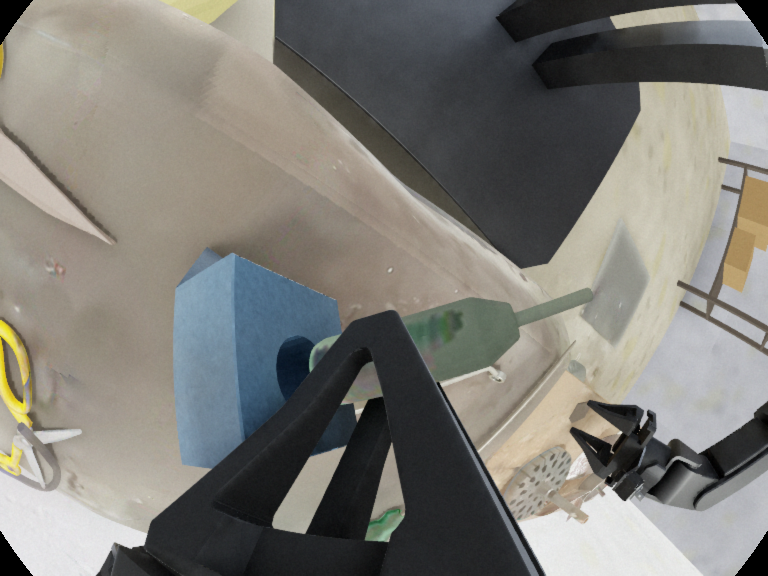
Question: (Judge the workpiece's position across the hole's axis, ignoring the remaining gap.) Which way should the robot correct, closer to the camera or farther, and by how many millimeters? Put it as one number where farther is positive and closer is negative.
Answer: -9.3 mm

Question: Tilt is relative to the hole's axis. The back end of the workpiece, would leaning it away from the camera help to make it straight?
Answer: No

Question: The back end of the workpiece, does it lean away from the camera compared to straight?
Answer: Yes

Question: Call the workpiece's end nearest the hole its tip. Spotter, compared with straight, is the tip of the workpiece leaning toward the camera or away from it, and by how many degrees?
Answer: Toward the camera, 1.6°
